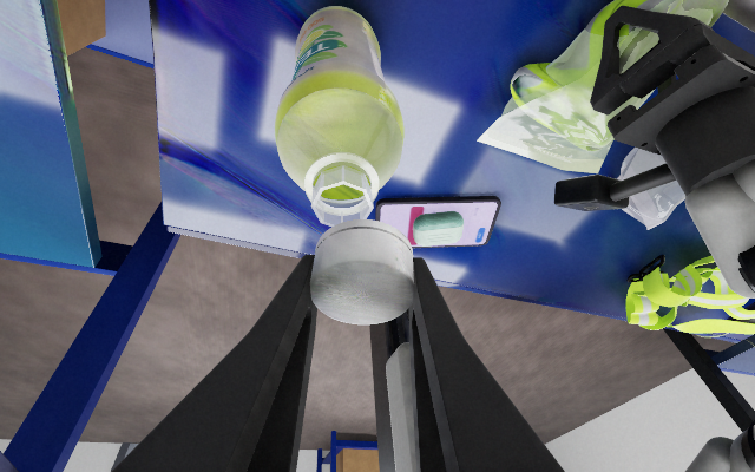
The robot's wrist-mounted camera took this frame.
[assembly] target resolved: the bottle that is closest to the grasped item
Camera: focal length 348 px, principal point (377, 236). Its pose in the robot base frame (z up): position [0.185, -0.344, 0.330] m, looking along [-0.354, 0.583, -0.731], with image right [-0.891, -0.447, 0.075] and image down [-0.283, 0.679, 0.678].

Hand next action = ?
Swing the grasped item's back end 5 degrees right, pivoting on its leading end. Shift the grasped item 7.1 mm left and 6.3 mm to the far side. Then slide it straight on.

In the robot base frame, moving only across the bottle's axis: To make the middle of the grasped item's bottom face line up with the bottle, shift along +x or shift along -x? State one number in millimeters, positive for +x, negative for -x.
3.8

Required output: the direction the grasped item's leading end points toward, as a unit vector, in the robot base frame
[-0.07, -0.04, -1.00]

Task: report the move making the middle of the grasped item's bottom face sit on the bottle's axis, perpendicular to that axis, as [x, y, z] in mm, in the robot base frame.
[3.8, 8.7, 0.0]

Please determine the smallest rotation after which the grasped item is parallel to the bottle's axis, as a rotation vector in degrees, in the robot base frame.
[2, -4, 0]

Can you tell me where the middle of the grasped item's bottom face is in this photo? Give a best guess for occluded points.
(364, 256)

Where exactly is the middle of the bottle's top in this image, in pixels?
(342, 206)

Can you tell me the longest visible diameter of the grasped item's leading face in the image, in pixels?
97

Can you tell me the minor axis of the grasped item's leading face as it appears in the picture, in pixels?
67

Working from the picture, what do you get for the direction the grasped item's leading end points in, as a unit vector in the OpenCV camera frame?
[0.00, -0.68, 0.73]

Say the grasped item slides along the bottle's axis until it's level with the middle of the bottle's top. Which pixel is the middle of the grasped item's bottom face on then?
(360, 193)
